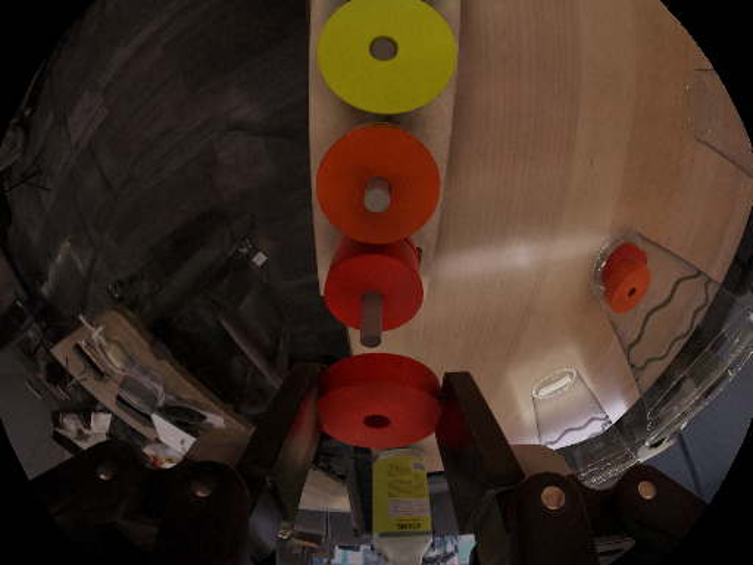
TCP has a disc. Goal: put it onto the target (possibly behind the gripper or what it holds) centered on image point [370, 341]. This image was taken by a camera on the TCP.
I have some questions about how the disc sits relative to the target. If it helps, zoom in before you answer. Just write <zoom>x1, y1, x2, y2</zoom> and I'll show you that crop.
<zoom>280, 270, 470, 460</zoom>
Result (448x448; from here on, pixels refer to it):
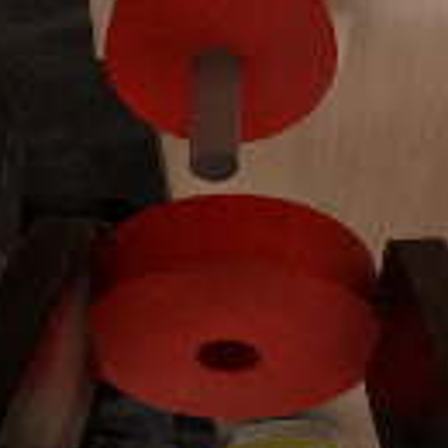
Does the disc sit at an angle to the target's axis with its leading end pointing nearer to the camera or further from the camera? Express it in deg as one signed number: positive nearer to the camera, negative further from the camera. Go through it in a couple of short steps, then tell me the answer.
Leading end at (233, 290)
10 mm back along its center line: (232, 356)
If it were straight, that would be at (233, 359)
The difference has a component of 3.1 px nearer to the camera
At about 3.43 px/mm, that's 3.1 / 3.43 = 0.9 mm
Its tail end leans asin(0.9 / 10) = 5° that way, so its leading end points further from the camera
=> -5
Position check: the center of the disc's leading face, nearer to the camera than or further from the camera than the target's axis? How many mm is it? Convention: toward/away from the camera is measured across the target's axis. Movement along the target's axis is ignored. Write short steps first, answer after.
Leading end at (233, 290), target at (213, 168)
Gap along the axis ≈ 13.5 mm
Pushed straight on, it lands at (234, 209)
Its miss has a component of 40.6 px further from the camera
Scale that way ≈ 4.65 px/mm
Offset = 40.6 / 4.65 = 8.7 mm
=> 8.7 mm further
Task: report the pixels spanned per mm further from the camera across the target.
5.0
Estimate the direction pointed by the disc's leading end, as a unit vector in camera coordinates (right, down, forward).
[0.03, -0.51, 0.86]
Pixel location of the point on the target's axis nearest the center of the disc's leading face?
(210, 252)
